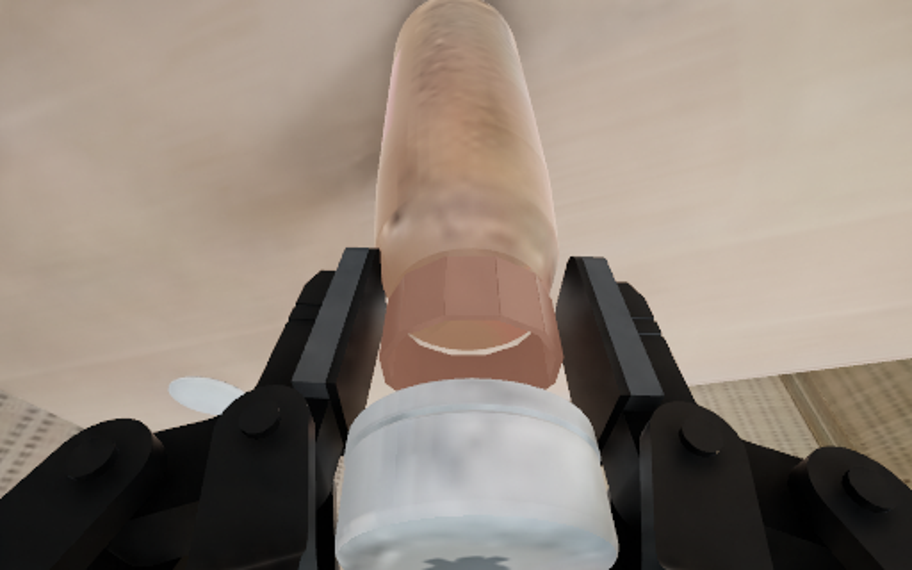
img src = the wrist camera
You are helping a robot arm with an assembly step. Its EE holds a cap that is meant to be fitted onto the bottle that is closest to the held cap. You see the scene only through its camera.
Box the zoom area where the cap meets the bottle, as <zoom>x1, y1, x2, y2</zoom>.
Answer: <zoom>170, 160, 580, 570</zoom>
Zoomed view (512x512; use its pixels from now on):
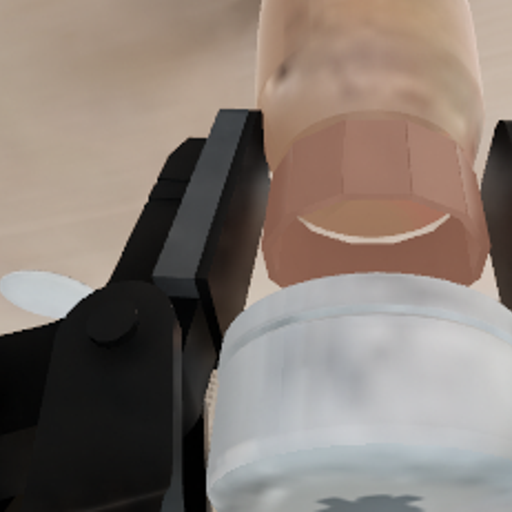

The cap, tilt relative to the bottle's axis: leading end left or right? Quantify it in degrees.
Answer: 1° left

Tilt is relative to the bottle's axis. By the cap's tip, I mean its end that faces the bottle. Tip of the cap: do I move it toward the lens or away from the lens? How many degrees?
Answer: Toward the lens, 4°

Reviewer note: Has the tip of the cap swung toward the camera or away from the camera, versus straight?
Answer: The tip has swung 4° away from the camera.

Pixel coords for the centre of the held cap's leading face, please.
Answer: (374, 359)

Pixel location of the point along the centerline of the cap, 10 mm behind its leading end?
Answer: (376, 439)

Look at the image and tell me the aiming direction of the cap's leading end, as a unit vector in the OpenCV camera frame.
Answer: [0.00, -0.67, 0.74]

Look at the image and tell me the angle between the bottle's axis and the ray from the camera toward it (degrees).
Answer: 58

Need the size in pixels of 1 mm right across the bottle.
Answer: 6.5

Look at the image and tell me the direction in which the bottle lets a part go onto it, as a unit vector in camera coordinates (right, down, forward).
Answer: [0.02, -0.73, 0.69]

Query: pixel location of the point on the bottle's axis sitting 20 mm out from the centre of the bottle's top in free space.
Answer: (376, 400)

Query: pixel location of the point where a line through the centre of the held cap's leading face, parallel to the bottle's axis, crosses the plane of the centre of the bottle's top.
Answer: (374, 265)

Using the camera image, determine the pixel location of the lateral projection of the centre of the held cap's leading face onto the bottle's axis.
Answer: (376, 358)
